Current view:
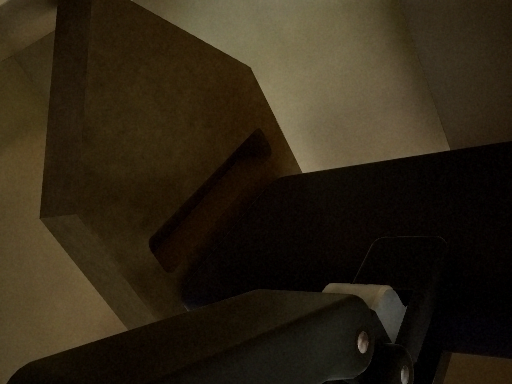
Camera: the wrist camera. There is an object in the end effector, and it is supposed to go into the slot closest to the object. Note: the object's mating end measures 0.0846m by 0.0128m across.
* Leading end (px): (234, 240)
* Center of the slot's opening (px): (219, 192)
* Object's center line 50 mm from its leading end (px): (328, 235)
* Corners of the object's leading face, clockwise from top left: (269, 181), (279, 199), (190, 312), (175, 291)
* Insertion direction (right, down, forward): [-0.75, 0.09, 0.65]
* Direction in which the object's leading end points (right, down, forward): [-0.74, 0.10, 0.66]
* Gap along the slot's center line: 3.0 mm
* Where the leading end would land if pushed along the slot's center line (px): (229, 240)
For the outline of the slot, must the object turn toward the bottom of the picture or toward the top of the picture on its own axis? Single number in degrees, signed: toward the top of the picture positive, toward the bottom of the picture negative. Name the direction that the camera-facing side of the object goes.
0
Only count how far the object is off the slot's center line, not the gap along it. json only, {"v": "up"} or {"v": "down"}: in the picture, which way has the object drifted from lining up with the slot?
{"v": "down"}
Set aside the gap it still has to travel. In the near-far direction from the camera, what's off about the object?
It's too far from the camera.
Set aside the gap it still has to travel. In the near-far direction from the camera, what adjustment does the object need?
Move it nearer the camera.
